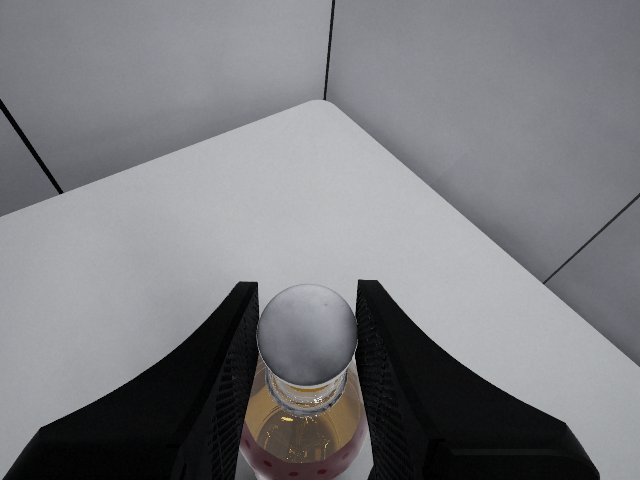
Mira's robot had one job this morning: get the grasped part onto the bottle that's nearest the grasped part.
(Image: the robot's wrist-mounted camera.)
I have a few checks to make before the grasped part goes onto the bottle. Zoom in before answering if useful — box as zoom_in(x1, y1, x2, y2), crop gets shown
zoom_in(210, 260, 400, 450)
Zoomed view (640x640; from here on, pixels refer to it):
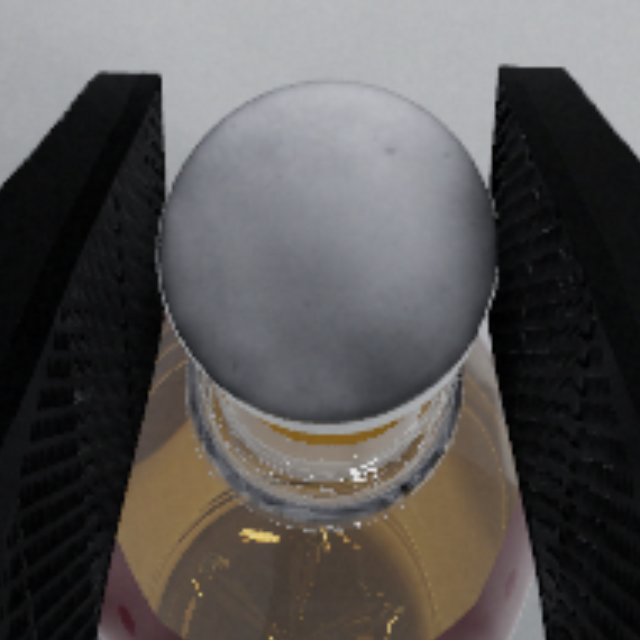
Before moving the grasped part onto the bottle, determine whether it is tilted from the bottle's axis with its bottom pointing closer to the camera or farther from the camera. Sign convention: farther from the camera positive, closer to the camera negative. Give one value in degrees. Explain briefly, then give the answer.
If it were straight, the grasped part would be seen about 22° from end-on
It's seen about 11° from end-on
Its rear end leans 22 - 11 = 11° closer to the camera, so its bottom points farther from the camera
Final answer: 11
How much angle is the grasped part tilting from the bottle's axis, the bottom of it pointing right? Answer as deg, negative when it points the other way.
3
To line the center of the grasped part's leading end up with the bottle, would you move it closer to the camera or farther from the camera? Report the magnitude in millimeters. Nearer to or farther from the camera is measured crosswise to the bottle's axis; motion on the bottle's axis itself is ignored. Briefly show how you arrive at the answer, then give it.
Bottom at [332, 266], bottle at [332, 328]
Gap along the axis ≈ 9.5 mm
Pushed straight on, it lands at [327, 302]
Its miss has a component of 24.9 px farther from the camera
Scale that way ≈ 9.69 px/mm
Offset = 24.9 / 9.69 = 2.6 mm
Final answer: 2.6 mm closer
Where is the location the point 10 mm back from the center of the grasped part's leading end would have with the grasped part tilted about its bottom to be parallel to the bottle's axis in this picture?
[337, 224]
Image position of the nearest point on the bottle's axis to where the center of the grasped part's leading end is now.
[336, 293]
